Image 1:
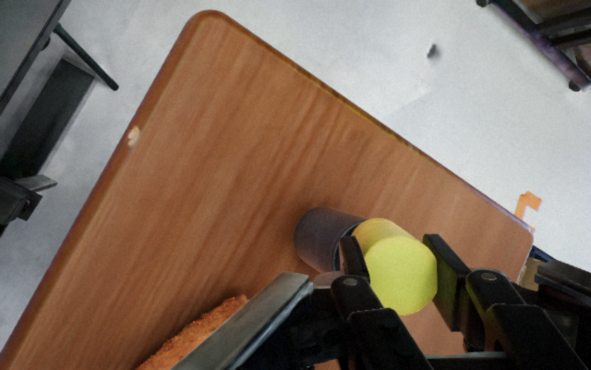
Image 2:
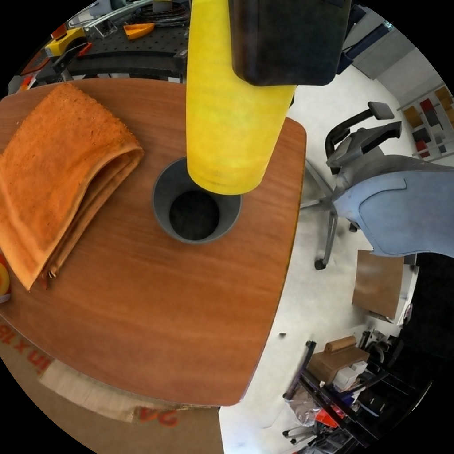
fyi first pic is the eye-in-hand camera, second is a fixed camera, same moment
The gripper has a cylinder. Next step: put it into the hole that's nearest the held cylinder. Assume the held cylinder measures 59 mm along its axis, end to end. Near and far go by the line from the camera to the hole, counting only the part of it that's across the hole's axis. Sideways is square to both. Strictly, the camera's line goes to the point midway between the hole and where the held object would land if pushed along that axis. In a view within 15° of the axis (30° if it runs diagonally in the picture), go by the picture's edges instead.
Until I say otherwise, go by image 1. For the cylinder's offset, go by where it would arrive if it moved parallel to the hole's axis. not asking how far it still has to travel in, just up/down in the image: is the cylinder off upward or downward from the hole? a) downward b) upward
b

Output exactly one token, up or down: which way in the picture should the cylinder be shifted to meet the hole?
down

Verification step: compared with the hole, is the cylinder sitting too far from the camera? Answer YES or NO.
NO

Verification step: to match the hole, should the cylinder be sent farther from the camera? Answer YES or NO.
YES

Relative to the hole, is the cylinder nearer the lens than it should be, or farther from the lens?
Nearer

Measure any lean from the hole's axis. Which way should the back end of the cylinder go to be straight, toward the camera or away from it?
Away from the camera, by 25°.
